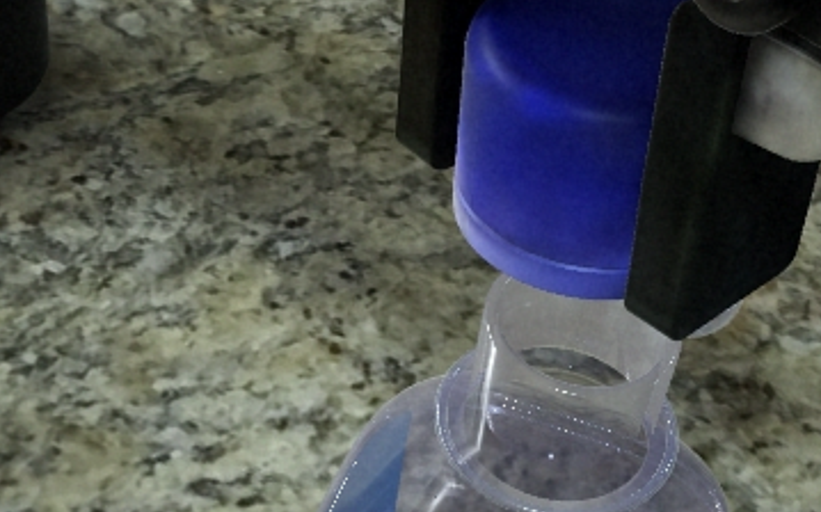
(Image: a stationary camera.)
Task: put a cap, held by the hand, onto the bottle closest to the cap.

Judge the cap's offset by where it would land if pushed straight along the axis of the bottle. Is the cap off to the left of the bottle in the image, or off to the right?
It's off to the left.
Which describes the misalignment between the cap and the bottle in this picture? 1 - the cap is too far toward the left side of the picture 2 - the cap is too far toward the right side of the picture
1
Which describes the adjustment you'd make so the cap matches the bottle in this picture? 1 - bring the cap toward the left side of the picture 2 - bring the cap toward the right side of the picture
2
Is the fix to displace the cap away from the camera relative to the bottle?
Yes
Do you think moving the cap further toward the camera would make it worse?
Yes
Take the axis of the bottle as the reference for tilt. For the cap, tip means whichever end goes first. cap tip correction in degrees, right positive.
-4.9
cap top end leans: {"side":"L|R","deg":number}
{"side":"L","deg":4.9}
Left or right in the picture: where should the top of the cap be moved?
Right
